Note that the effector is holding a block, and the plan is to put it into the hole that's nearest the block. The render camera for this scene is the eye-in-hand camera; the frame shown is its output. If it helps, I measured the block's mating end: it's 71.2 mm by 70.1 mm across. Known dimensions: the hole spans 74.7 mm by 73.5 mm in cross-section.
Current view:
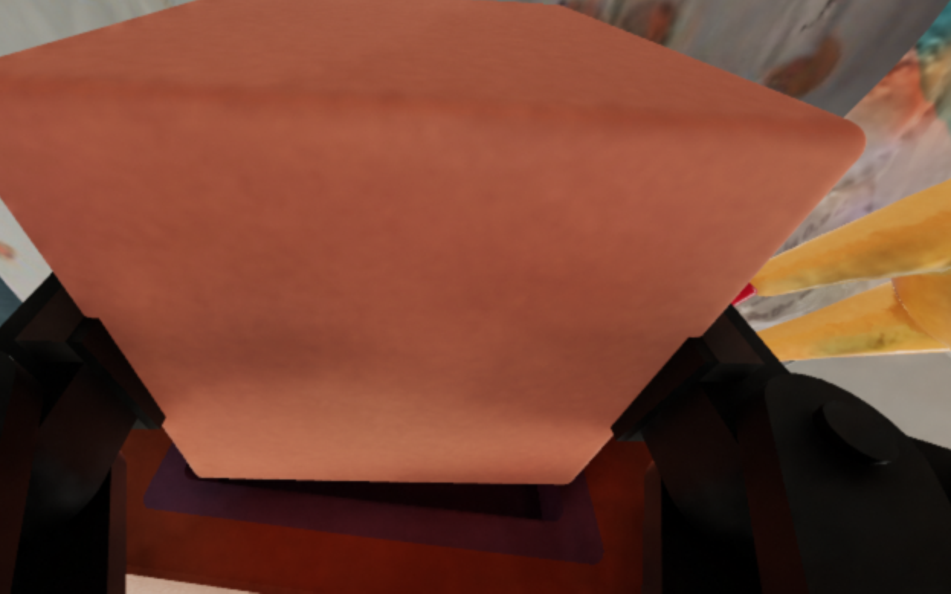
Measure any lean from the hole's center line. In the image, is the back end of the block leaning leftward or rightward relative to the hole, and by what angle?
Rightward, 5°
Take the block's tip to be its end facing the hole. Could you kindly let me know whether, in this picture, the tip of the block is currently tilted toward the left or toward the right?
The tip is tilted toward the left.
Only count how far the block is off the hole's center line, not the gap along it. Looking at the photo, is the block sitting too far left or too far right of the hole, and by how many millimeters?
Too far right, 0.8 mm
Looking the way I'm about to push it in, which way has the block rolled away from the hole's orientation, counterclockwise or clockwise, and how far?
Counterclockwise, 6°.
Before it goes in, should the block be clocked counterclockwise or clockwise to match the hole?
clockwise
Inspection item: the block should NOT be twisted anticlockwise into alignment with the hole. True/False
True
